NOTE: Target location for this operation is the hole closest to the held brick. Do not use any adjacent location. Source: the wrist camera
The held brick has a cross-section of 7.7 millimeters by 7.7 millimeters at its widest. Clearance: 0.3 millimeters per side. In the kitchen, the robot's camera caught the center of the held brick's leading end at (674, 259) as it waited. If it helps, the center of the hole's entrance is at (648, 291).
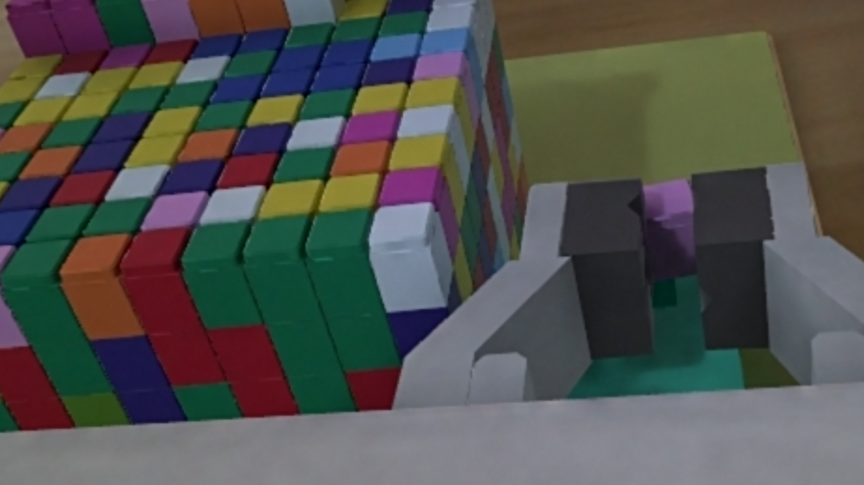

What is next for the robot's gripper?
Swing the held brick's tail end 4° away from the camera, pivoting on its leading end. Roll it 7° clockwise, as seen from its tail end. Shift the held brick 4.4 mm left and 9.0 mm away from the camera. Then guide it straight in.

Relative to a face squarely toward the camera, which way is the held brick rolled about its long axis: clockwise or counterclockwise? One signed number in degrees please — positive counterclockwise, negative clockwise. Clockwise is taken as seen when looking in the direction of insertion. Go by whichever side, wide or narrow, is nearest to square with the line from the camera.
+6

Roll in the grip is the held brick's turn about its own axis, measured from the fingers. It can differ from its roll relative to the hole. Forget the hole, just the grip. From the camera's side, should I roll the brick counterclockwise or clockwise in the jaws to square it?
clockwise

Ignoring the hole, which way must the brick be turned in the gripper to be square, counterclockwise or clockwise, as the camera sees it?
It must be turned clockwise in the gripper.
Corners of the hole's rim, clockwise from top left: (620, 276), (674, 271), (677, 306), (621, 312)
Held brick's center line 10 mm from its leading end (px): (667, 206)
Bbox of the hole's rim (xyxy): [620, 271, 677, 312]
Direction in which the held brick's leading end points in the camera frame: [0.15, 0.76, 0.63]
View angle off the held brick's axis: 47°
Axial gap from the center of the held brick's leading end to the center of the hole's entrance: 12.8 mm
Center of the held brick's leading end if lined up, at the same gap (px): (639, 225)
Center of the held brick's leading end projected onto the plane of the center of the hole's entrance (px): (682, 327)
